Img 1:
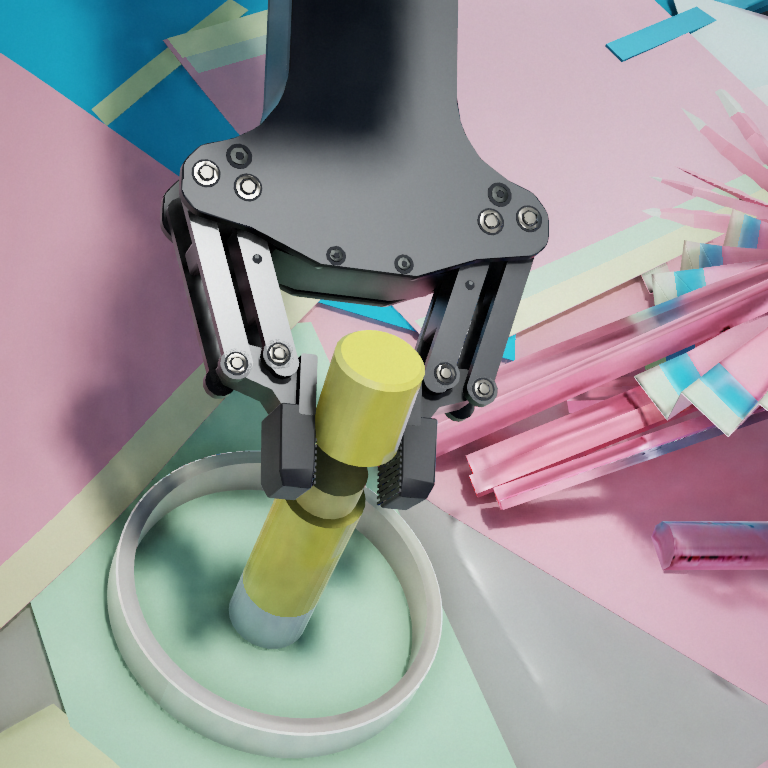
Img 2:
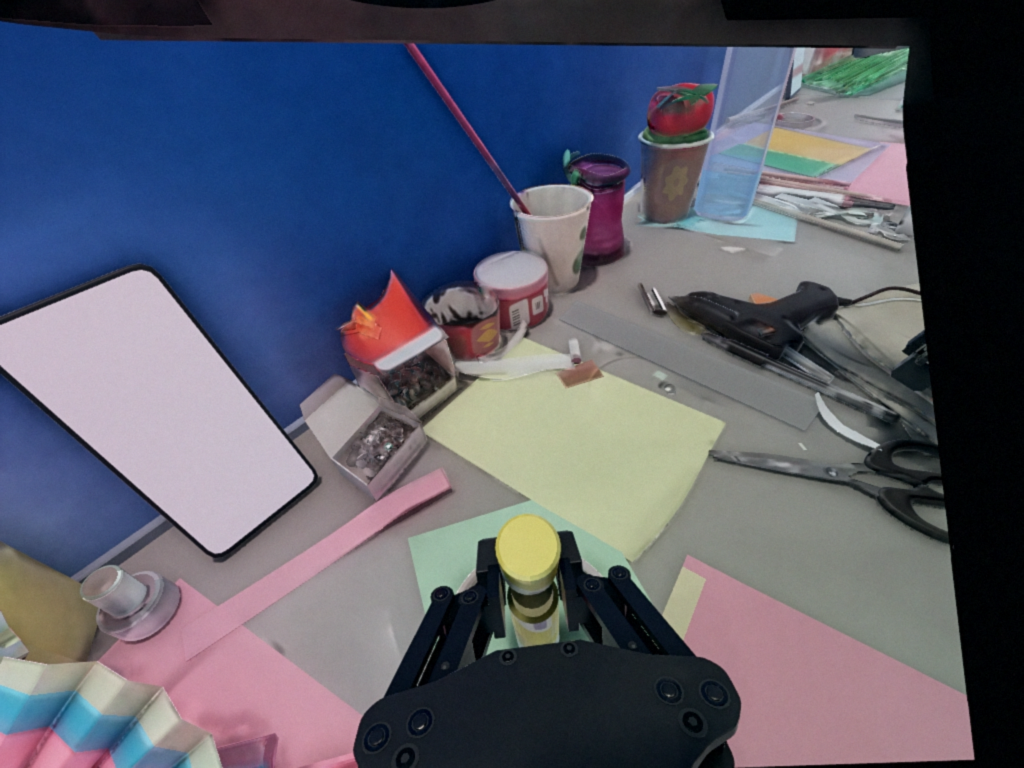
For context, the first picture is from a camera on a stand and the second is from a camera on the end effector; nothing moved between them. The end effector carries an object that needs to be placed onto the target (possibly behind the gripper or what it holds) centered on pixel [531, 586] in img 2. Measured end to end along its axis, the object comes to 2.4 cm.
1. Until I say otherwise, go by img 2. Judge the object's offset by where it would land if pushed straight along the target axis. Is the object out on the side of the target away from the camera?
Yes
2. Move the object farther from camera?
No
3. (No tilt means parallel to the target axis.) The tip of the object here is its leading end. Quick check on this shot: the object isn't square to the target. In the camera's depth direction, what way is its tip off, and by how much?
Away from the camera, 10°
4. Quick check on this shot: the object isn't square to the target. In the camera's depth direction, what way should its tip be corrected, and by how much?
Toward the camera, 10°
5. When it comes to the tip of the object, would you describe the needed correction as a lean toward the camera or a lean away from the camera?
Toward
